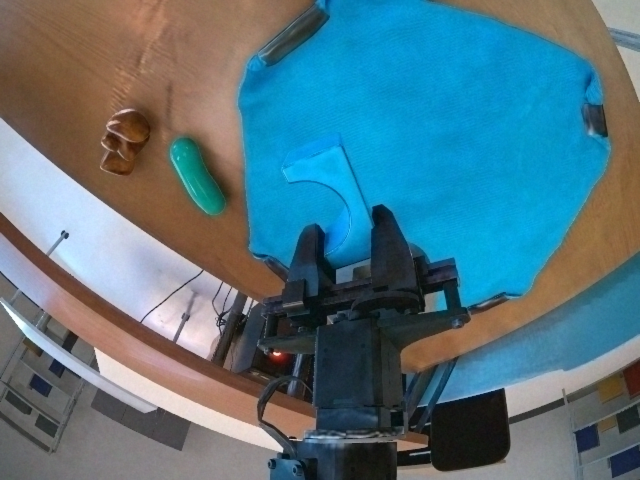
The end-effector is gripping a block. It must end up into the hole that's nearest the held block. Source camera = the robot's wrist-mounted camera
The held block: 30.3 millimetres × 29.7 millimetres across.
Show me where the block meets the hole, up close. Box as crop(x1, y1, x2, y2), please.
crop(210, 90, 450, 330)
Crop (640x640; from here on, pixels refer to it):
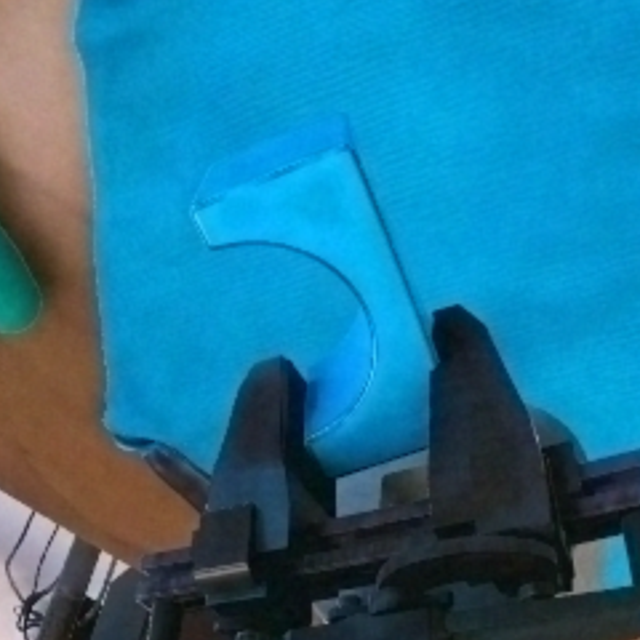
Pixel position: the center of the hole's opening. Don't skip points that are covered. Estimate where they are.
(436, 508)
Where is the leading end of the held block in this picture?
(388, 421)
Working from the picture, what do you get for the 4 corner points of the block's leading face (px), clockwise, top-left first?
(322, 406), (444, 363), (466, 438), (323, 486)
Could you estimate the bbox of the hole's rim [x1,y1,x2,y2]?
[372, 447, 499, 572]
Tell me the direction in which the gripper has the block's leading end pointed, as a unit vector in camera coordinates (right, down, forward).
[0.39, 0.79, 0.47]
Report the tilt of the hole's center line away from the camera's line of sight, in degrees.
45 deg
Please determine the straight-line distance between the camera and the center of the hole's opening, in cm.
18.8 cm
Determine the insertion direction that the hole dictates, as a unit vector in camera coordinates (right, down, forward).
[0.45, 0.71, 0.54]
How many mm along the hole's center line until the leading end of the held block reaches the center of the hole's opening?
31.5 mm
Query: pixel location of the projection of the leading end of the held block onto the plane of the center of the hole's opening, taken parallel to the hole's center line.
(439, 513)
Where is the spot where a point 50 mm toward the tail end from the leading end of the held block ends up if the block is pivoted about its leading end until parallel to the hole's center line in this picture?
(278, 225)
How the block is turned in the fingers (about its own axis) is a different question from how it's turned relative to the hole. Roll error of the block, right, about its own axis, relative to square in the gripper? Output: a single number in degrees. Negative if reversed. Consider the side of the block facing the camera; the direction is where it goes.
9
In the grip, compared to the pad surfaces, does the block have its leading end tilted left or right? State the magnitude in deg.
0 deg
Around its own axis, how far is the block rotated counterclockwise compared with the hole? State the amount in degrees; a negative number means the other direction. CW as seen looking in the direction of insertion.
11
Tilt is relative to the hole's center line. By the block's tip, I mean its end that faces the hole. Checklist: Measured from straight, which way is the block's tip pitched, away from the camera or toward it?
The tip is pitched 5° toward the camera.
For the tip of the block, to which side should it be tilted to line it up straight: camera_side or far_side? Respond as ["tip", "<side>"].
["tip", "far_side"]
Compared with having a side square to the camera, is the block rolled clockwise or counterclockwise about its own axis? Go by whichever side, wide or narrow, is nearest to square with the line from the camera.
Clockwise
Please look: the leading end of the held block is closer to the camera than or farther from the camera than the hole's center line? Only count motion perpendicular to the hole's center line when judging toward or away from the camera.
Closer
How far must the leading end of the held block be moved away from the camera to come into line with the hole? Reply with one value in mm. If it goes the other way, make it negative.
2.1
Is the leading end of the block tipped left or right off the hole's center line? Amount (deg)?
Left, 5 deg
